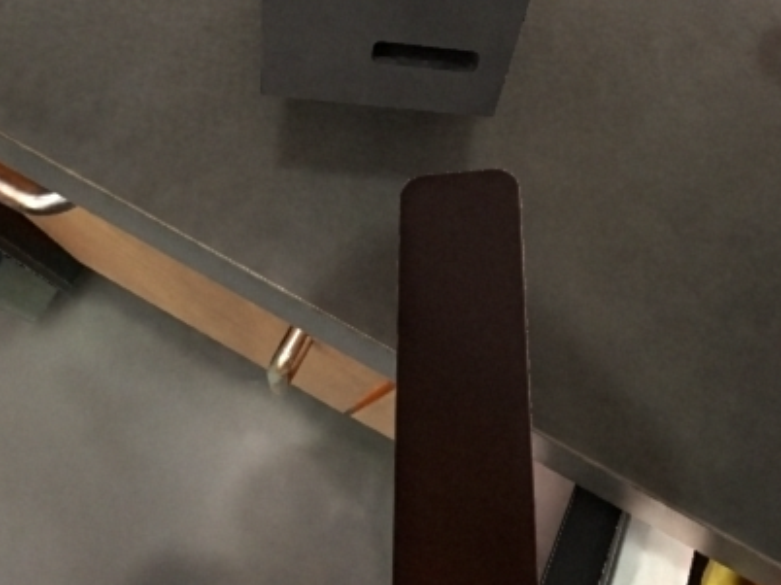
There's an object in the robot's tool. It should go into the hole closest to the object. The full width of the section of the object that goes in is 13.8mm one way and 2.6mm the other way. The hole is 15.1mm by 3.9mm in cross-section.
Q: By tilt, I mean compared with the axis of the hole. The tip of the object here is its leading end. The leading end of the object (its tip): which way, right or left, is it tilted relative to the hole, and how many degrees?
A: Right, 3°

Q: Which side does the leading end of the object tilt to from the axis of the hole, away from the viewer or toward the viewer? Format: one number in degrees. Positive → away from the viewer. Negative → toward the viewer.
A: 1

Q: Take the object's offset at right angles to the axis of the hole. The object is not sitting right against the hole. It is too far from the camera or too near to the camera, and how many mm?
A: Too near to the camera, by 0.8 mm.

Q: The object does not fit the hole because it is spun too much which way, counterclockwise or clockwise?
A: counterclockwise

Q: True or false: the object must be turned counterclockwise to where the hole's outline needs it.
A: False
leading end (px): (459, 175)
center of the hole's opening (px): (425, 57)
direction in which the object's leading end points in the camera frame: [0.01, -0.67, 0.74]

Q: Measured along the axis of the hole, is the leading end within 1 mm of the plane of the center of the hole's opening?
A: no
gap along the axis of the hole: 2.33 cm
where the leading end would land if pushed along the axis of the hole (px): (447, 51)
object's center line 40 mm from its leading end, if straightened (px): (495, 560)
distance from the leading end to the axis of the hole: 0.32 cm
